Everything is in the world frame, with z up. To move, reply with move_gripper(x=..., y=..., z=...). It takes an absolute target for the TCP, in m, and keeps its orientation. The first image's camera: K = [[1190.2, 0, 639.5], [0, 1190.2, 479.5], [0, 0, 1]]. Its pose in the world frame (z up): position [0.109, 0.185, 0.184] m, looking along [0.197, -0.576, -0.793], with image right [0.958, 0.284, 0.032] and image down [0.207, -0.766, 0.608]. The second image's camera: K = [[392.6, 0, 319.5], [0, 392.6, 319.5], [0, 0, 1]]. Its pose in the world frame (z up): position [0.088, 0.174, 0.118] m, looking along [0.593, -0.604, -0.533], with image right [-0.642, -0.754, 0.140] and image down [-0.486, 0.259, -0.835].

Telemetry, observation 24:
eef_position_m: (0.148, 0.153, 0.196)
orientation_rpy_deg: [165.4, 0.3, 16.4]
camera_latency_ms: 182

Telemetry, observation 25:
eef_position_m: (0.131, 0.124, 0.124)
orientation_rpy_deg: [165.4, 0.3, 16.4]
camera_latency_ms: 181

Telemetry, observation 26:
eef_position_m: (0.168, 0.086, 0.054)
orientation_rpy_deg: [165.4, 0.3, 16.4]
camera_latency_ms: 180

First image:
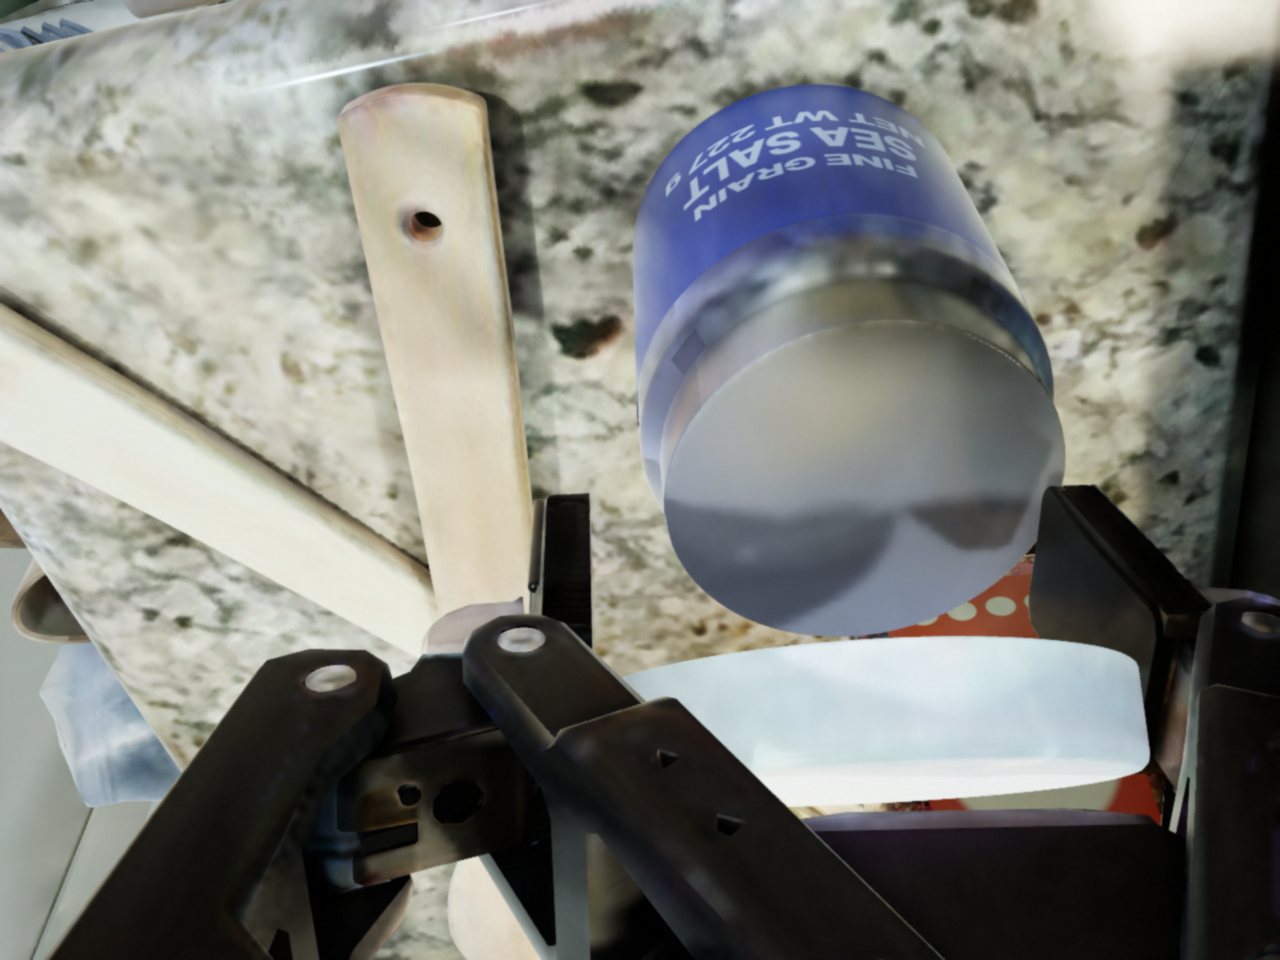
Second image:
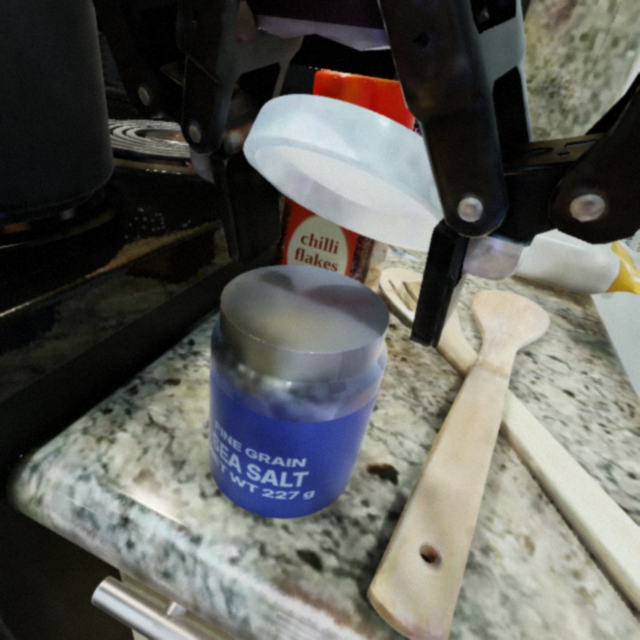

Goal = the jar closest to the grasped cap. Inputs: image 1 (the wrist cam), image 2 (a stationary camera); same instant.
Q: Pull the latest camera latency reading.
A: 180 ms
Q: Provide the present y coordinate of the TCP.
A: 0.086 m
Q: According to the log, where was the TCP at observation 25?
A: (0.131, 0.124, 0.124)
